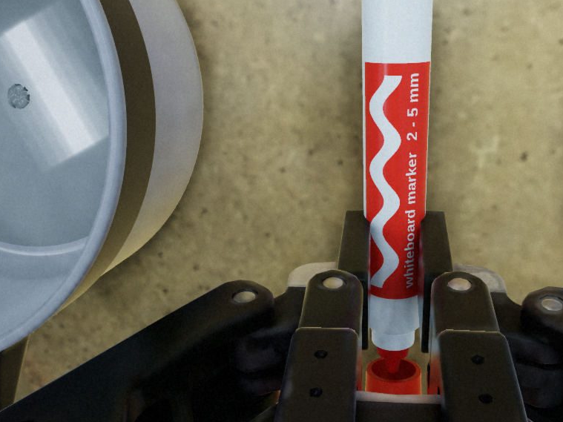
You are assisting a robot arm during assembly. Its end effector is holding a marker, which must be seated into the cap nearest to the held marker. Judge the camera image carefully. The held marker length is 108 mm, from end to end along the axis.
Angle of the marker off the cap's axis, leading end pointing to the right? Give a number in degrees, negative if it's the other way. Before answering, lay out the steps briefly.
Leading end at (392, 369)
50 mm back along its center line: (394, 209)
If it were straight, that would be at (395, 205)
The difference has a component of 0.6 px to the left
At about 3.6 px/mm, that's 0.6 / 3.6 = 0.2 mm
Its rear end leans asin(0.2 / 50) = 0° that way
=> 0
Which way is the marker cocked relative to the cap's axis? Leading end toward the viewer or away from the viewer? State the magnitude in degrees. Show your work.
Leading end at (392, 369)
50 mm back along its center line: (394, 209)
If it were straight, that would be at (395, 205)
The difference has a component of 3.2 px toward the viewer
At about 0.83 px/mm, that's 3.2 / 0.83 = 3.9 mm
Its rear end leans asin(3.9 / 50) = 4° that way, so its leading end points away from the viewer
=> 4° away
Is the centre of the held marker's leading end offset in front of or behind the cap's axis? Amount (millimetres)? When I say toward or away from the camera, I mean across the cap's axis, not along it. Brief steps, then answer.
Leading end at (392, 369), cap at (393, 368)
Gap along the axis ≈ 0.5 mm
Pushed straight in, it lands at (392, 371)
Its miss has a component of 2.7 px toward the viewer
Scale that way ≈ 1.65 px/mm
Offset = 2.7 / 1.65 = 1.6 mm
=> 1.6 mm in front
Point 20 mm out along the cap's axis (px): (394, 305)
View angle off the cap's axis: 62°
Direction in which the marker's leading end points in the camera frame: [0.01, 0.97, 0.25]
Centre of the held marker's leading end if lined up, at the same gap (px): (393, 367)
